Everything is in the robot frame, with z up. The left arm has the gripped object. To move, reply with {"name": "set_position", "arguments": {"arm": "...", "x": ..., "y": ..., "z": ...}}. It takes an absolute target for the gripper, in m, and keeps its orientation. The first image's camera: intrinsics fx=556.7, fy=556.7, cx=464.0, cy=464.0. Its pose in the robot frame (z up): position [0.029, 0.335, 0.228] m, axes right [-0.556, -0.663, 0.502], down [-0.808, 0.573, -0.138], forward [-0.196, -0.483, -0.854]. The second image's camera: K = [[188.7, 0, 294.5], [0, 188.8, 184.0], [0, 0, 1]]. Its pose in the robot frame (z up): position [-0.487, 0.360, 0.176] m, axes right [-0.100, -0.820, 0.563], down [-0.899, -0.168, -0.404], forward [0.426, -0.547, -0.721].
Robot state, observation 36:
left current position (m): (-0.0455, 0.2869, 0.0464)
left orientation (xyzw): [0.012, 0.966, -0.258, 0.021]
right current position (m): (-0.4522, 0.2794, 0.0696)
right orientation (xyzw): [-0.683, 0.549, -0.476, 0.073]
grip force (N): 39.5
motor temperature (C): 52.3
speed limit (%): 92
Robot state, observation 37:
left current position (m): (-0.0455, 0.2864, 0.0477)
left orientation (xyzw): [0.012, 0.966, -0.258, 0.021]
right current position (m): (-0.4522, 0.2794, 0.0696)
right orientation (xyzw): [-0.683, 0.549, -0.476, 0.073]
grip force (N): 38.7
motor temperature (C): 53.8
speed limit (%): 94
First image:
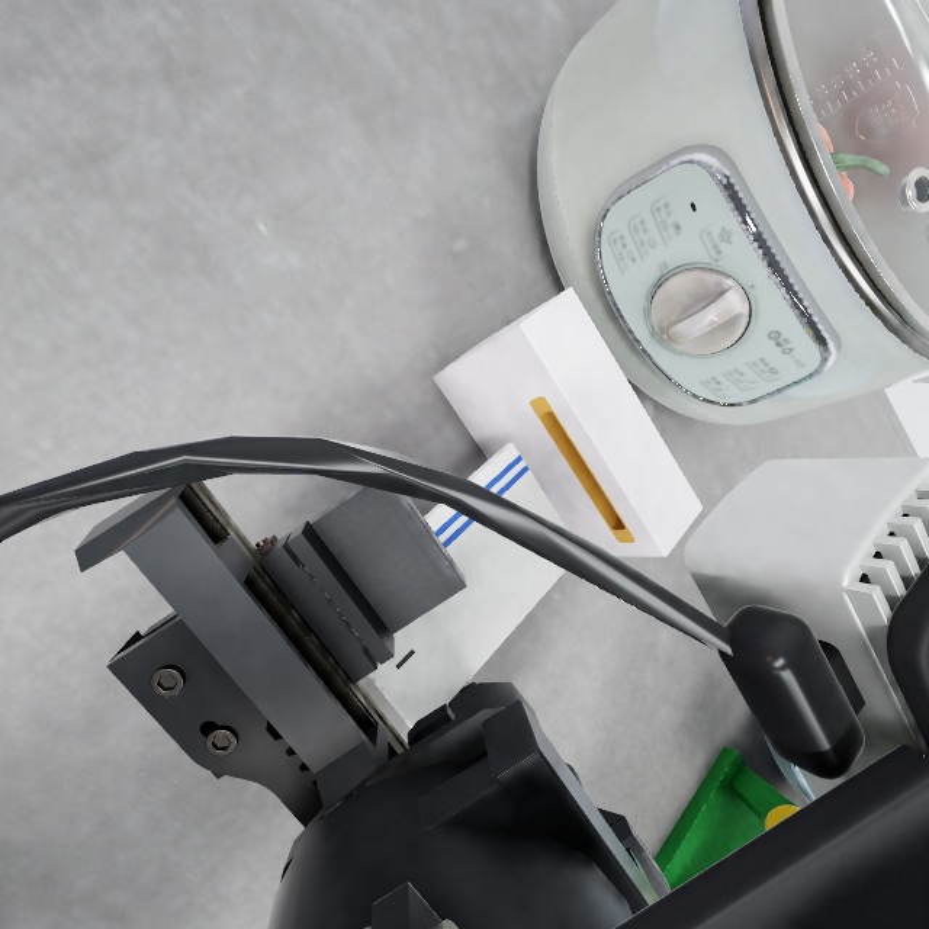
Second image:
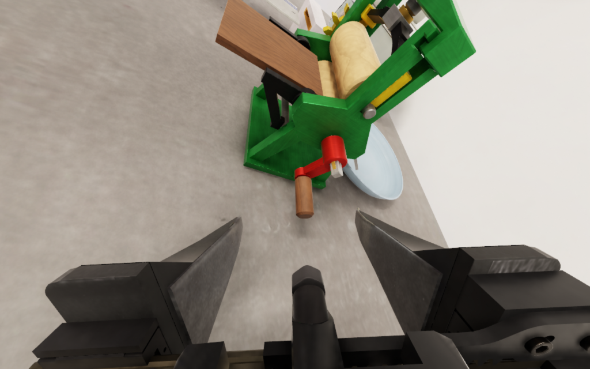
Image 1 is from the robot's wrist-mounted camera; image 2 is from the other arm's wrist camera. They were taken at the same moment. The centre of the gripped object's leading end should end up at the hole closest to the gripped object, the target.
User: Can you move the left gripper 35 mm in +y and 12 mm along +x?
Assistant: {"name": "set_position", "arguments": {"arm": "left", "x": -0.0335, "y": 0.3214, "z": 0.0477}}
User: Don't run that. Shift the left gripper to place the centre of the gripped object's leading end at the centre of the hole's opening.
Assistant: {"name": "set_position", "arguments": {"arm": "left", "x": -0.0464, "y": 0.2686, "z": 0.0545}}
